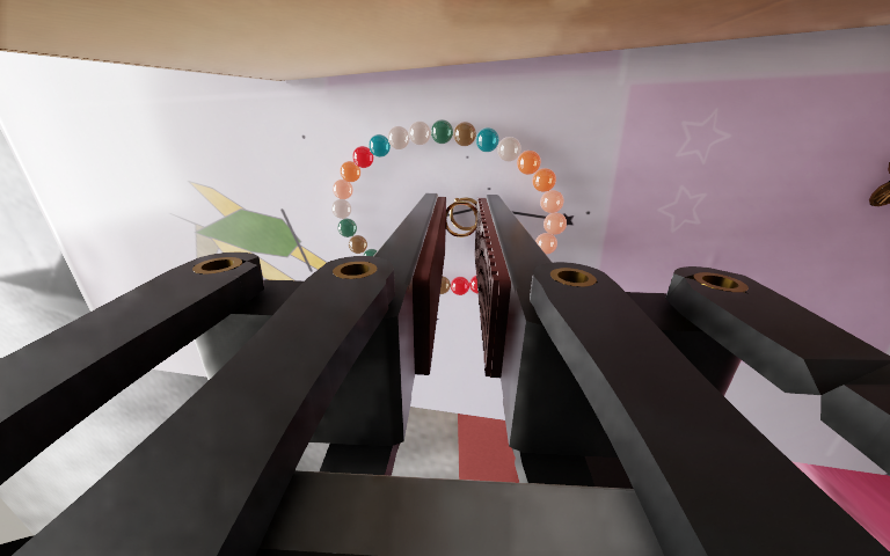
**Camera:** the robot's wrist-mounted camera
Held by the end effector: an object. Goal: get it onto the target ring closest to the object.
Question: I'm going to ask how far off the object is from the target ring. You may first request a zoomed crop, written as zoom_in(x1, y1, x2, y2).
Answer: zoom_in(420, 150, 540, 270)
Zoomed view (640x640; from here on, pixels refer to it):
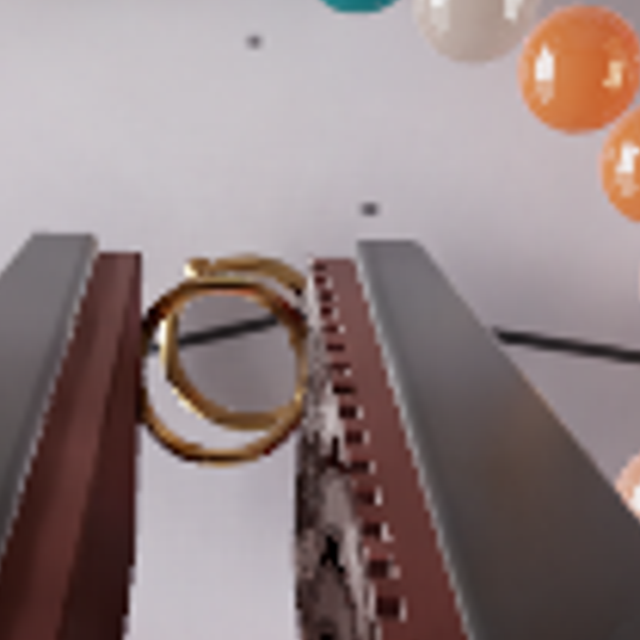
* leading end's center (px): [226, 369]
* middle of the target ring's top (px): [240, 343]
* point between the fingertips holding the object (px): [218, 416]
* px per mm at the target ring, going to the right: 14.1
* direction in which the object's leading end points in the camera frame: [0.04, -0.23, 0.97]
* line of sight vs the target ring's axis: 17 degrees
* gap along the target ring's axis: 7 mm
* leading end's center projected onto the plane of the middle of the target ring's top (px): [243, 343]
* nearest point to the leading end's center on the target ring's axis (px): [223, 368]
